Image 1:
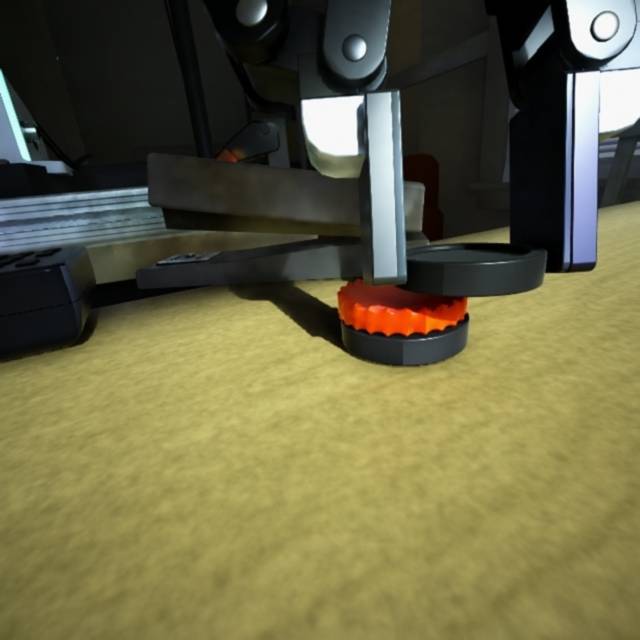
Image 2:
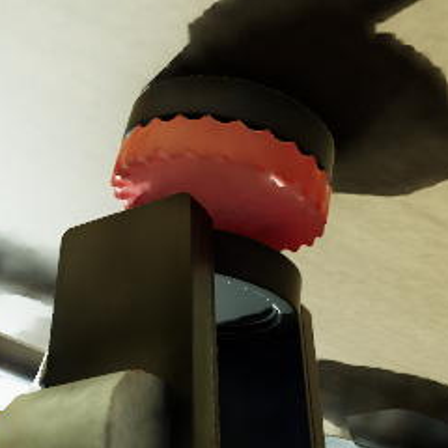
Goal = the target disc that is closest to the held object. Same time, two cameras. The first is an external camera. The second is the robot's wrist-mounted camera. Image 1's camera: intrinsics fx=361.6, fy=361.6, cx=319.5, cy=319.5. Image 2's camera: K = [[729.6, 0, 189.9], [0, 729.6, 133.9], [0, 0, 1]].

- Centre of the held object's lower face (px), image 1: [461, 280]
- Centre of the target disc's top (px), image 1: [400, 287]
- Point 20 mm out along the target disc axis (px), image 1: [399, 205]
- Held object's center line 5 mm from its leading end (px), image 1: [462, 258]
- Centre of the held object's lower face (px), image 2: [202, 267]
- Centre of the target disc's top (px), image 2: [215, 211]
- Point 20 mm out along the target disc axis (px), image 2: [183, 346]
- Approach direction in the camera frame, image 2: [0.23, -0.84, 0.50]
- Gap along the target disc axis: 3.3 mm
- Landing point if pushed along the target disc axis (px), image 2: [206, 248]
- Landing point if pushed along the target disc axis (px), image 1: [460, 294]
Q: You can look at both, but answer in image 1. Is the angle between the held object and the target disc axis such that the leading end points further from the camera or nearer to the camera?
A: Nearer
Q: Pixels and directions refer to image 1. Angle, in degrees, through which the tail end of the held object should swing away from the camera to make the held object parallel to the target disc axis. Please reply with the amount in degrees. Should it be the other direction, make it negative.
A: -4
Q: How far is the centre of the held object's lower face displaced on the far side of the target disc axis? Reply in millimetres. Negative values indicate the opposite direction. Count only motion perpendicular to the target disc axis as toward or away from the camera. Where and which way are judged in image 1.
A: -5.0
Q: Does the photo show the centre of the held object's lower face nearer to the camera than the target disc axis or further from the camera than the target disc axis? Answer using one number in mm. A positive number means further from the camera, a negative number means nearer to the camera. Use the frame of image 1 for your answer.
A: -5.0
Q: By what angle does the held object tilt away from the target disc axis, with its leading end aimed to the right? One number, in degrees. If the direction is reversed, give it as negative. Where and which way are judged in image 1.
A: 0
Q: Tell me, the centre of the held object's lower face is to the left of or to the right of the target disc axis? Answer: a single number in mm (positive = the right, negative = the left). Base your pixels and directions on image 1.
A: 14.0
